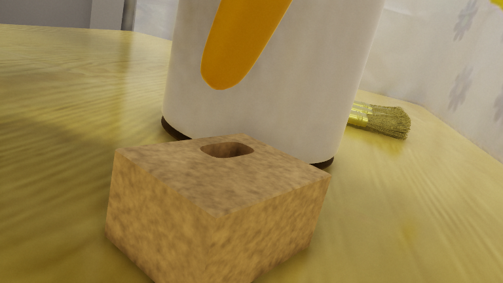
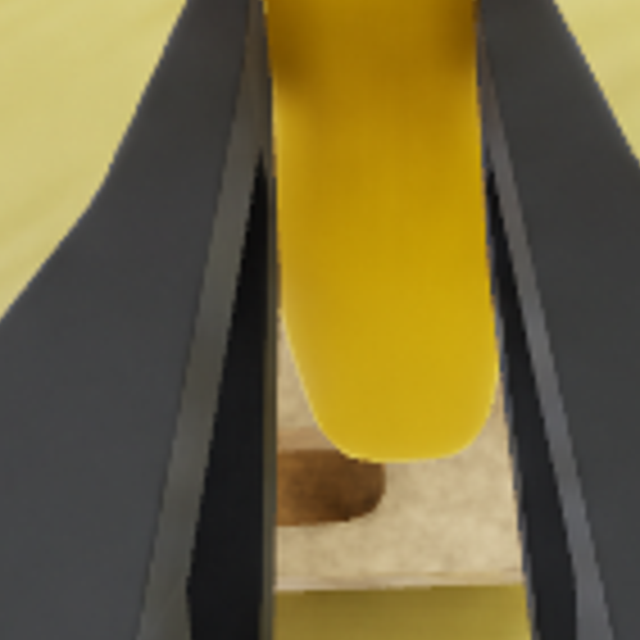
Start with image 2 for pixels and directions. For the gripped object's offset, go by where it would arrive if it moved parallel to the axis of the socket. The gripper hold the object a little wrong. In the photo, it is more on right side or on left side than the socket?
Right side
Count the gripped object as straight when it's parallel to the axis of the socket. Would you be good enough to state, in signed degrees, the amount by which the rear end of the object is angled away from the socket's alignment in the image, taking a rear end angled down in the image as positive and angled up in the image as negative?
-17°
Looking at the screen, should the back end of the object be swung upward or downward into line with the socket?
downward
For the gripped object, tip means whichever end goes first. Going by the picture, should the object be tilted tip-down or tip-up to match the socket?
tip-up
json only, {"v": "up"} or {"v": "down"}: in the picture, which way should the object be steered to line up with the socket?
{"v": "down"}
